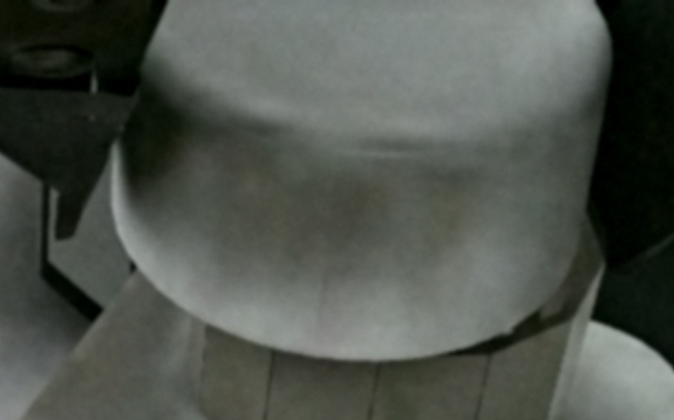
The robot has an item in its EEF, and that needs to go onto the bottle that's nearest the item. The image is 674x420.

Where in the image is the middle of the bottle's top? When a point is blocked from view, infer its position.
[400, 232]

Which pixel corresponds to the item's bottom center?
[342, 219]

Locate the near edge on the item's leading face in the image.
[315, 365]

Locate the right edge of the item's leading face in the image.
[577, 251]

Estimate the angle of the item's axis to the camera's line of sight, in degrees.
55 degrees

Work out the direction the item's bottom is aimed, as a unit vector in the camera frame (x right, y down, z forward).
[-0.02, 0.67, 0.74]

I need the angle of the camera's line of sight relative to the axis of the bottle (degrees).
55 degrees

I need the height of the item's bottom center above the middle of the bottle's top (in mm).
1.9 mm

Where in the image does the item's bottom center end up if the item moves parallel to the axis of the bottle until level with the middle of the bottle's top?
[339, 236]

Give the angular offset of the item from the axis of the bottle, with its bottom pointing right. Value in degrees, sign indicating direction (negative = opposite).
0

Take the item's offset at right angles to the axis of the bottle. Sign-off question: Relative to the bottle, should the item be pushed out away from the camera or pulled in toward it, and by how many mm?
Out away from the camera, 2.0 mm

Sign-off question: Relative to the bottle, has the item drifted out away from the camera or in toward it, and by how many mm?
In toward the camera, 2.0 mm
